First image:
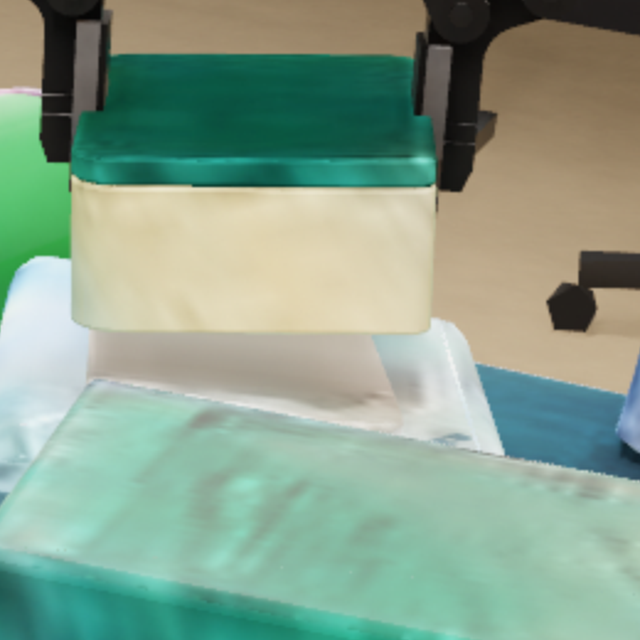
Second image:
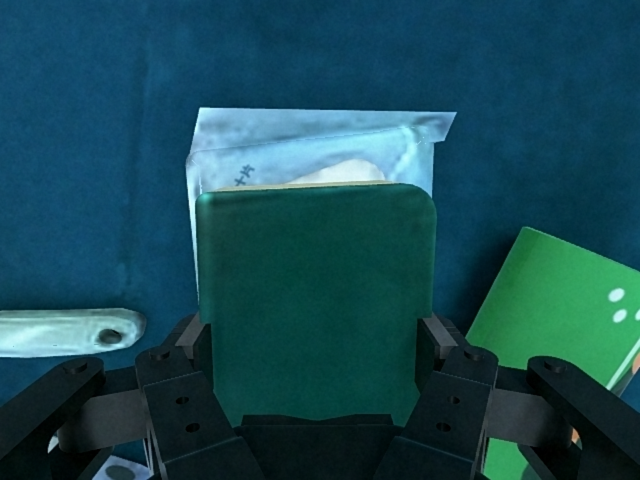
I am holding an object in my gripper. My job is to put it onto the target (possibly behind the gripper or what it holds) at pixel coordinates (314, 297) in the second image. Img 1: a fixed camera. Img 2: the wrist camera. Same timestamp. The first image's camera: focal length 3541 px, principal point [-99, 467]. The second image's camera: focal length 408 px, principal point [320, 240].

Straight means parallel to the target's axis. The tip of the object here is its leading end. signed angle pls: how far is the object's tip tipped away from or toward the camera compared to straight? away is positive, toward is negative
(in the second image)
+2°

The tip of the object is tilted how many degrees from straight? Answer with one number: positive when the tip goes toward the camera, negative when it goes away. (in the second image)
-2°

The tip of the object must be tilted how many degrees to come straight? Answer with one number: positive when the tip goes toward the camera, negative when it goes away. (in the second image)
+2°

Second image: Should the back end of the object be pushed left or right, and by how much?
Left, 7°
